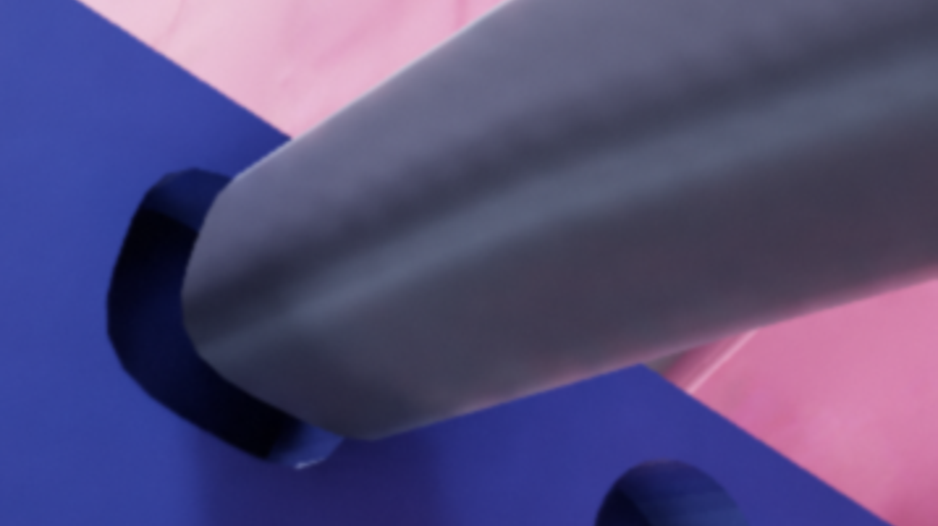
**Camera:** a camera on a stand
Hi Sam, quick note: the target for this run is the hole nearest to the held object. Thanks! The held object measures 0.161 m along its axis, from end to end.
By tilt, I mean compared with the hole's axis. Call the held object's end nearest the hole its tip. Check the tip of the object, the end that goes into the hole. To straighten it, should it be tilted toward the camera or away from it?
Toward the camera
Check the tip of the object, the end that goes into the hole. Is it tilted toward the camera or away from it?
Away from it
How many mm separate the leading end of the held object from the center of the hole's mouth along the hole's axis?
3.6 mm
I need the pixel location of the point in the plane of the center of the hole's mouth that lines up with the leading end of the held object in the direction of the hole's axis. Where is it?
(288, 315)
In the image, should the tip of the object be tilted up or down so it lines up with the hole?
up
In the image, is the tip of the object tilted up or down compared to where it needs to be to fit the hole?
down
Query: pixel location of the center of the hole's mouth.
(246, 316)
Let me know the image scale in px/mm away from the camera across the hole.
9.1
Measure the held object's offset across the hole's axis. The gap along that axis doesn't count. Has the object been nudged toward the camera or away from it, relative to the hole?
Away from it
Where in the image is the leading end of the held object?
(313, 306)
